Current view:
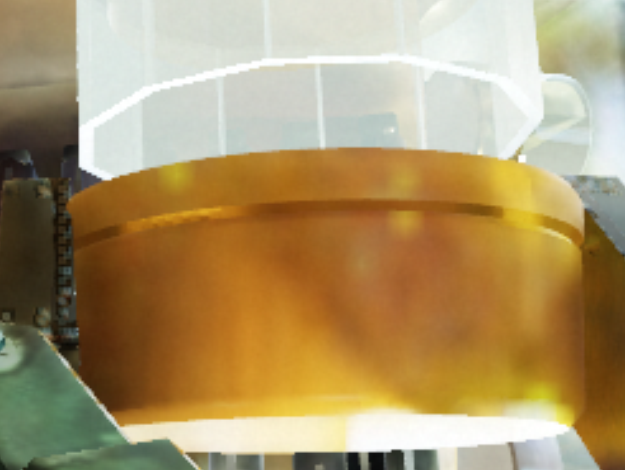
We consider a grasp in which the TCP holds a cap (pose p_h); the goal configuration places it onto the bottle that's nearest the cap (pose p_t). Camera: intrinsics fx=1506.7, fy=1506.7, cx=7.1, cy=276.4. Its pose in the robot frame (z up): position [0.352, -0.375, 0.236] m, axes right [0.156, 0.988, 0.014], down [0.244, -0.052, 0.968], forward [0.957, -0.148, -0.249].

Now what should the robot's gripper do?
Tilt the cap's tail end 3 degrees closer to the camera, pivoting on its leading end. Move the cap 3 mm closer to the camera. Then guide it straight on.
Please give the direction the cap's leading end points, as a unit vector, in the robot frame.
[-0.06, 0.03, -1.00]
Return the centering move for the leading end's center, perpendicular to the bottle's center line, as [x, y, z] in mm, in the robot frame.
[-3.2, -0.5, 0.0]
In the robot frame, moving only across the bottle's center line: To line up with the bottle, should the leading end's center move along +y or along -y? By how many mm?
-y, 1 mm
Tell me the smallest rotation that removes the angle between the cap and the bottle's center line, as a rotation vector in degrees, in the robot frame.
[-2, -3, 0]
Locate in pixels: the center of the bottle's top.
(301, 144)
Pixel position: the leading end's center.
(309, 213)
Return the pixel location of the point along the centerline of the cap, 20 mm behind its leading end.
(315, 401)
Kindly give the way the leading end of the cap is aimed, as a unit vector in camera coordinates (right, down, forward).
[0.01, -0.98, 0.19]
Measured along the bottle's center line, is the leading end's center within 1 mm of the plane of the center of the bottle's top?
no
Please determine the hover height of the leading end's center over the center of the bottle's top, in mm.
7 mm
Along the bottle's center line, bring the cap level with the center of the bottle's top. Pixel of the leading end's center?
(305, 154)
